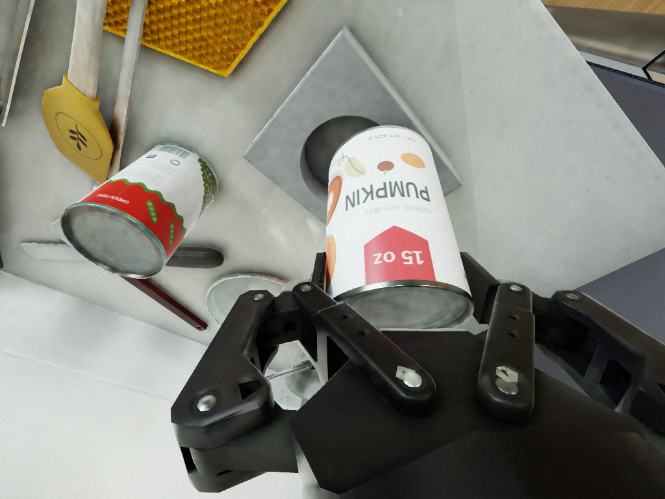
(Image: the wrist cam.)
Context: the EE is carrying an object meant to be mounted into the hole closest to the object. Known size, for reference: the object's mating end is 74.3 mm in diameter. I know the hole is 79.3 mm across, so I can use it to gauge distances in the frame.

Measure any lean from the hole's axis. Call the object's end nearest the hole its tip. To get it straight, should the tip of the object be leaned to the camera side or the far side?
Lean it 13.4° to the far side.
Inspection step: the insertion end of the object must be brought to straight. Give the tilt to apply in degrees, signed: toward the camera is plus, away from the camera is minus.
-13.4°
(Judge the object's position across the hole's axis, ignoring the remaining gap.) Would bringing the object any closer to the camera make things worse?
Yes
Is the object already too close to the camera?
Yes
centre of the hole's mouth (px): (348, 166)
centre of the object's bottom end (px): (379, 171)
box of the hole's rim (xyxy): [300, 115, 397, 207]
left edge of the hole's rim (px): (300, 168)
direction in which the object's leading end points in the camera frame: [0.02, -0.82, 0.57]
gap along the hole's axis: 22.1 mm
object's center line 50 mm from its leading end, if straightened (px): (383, 210)
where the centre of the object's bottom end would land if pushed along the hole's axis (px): (378, 158)
